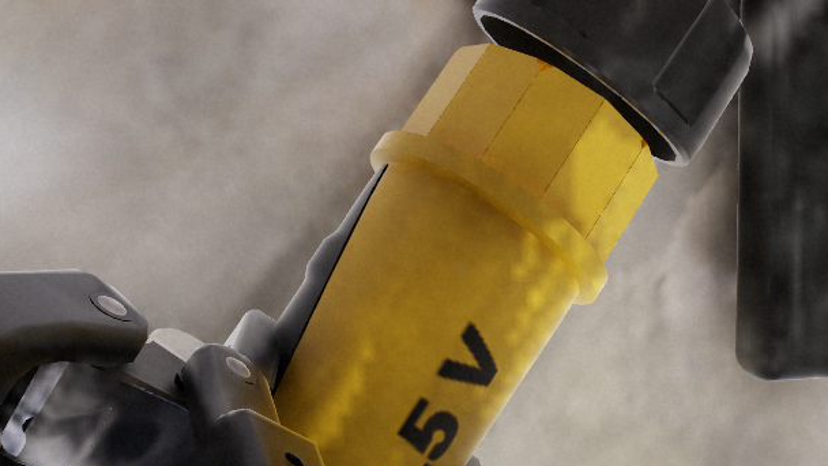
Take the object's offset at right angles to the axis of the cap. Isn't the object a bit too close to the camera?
Yes
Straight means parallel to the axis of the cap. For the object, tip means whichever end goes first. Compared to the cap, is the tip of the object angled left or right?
Left.
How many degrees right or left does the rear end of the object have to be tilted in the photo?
3° left.
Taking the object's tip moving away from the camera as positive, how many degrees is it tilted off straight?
15°
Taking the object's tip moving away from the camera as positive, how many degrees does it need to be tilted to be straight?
-15°
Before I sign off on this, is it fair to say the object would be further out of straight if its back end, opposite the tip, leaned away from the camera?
No
